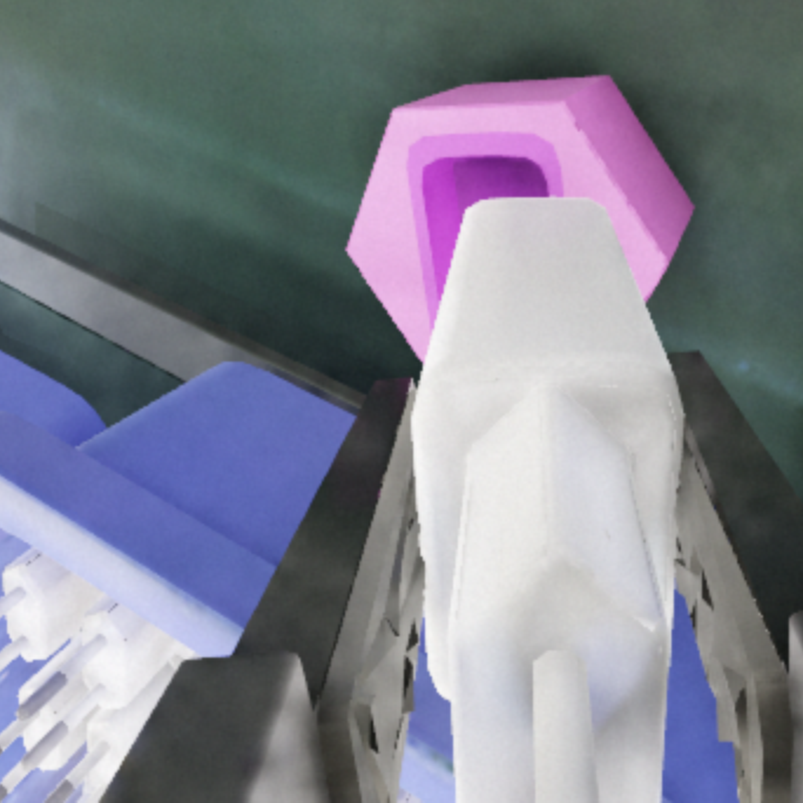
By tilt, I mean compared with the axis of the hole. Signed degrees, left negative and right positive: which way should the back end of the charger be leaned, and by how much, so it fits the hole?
-21°

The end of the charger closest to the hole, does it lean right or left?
It leans left.

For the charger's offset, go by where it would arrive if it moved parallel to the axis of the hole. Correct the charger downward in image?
Yes

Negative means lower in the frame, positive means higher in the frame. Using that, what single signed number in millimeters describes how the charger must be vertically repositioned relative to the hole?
-3.6 mm

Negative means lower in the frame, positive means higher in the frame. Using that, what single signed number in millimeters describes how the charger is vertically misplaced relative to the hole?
+3.6 mm

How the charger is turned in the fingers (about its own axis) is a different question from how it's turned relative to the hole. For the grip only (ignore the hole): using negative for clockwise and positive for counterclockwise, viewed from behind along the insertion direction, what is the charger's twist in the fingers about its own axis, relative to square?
-5°

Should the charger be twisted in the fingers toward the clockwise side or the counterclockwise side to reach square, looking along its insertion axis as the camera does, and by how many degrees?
the counterclockwise side, 5 degrees

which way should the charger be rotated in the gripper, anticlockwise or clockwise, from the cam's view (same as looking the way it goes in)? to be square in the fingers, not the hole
anticlockwise

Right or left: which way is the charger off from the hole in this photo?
It's off to the right.

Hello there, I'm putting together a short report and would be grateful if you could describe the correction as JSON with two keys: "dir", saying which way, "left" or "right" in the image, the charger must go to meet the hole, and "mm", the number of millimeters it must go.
{"dir": "left", "mm": 19.5}

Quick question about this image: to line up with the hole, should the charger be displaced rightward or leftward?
It should be displaced leftward.

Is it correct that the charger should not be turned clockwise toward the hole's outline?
Yes

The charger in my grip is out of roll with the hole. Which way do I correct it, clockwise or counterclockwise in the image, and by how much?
Counterclockwise, by 5°.

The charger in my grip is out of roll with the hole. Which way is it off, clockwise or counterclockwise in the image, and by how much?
Clockwise, by 5°.
